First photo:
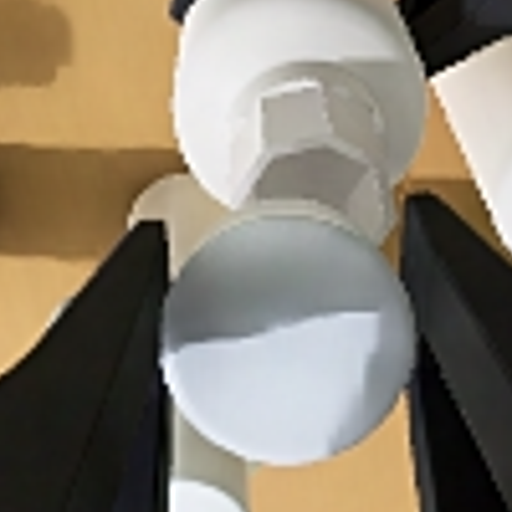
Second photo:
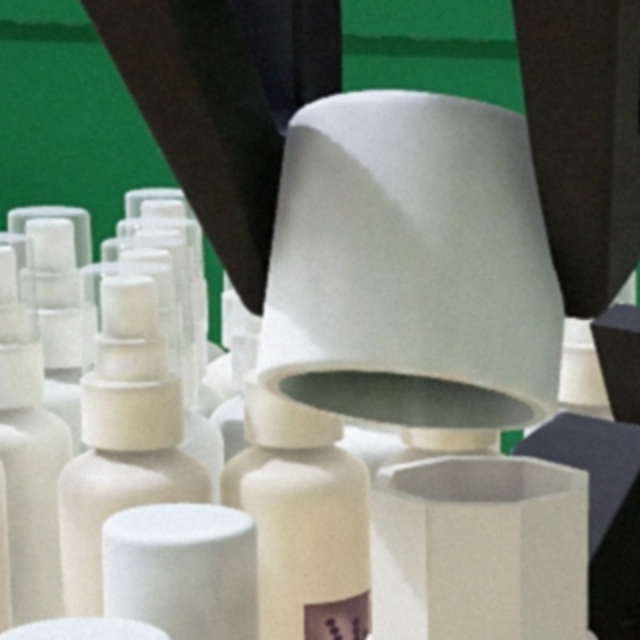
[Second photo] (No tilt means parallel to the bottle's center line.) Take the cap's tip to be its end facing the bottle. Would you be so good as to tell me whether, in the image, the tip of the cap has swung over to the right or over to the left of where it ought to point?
It has swung 5.6° over to the left.
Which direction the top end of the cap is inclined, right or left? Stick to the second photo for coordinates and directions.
It is inclined to the right.
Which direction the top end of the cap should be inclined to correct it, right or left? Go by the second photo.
It should be inclined to the left.
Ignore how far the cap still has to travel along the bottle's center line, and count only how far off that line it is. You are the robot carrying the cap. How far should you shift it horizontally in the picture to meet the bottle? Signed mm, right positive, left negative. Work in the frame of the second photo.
+6.4 mm
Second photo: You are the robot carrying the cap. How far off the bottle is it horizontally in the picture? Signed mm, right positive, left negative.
-6.4 mm
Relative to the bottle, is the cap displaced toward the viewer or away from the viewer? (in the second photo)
Toward the viewer
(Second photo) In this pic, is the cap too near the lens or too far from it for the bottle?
Too near
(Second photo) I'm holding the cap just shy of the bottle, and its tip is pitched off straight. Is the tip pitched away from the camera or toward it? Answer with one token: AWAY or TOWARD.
TOWARD
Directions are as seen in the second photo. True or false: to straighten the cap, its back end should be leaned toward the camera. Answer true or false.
true
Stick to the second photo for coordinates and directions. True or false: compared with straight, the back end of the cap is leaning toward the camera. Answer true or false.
false
